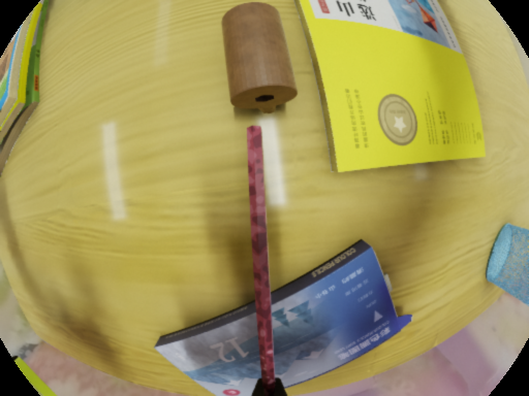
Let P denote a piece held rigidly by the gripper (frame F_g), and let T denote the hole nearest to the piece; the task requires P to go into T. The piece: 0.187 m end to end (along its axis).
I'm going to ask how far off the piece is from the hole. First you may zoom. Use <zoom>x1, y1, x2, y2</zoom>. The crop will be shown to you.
<zoom>180, 50, 330, 200</zoom>
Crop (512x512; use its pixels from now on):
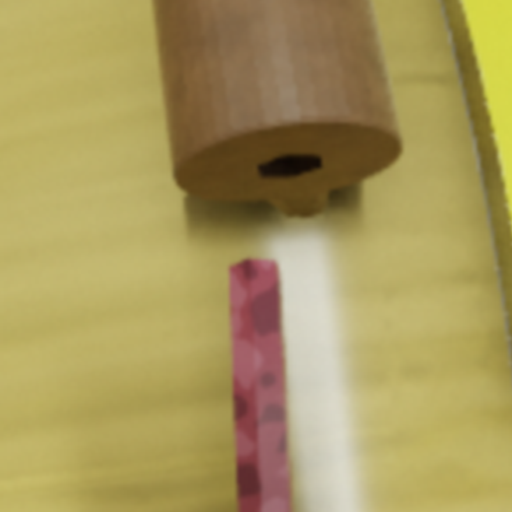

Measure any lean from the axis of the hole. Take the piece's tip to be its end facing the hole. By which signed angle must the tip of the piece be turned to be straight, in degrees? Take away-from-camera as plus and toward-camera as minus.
-14°

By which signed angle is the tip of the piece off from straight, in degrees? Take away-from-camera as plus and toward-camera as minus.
+14°

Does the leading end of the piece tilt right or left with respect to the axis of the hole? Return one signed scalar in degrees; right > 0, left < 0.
5
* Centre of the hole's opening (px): (289, 166)
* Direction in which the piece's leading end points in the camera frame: [-0.05, -0.99, 0.09]
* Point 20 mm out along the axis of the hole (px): (311, 308)
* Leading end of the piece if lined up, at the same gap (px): (304, 262)
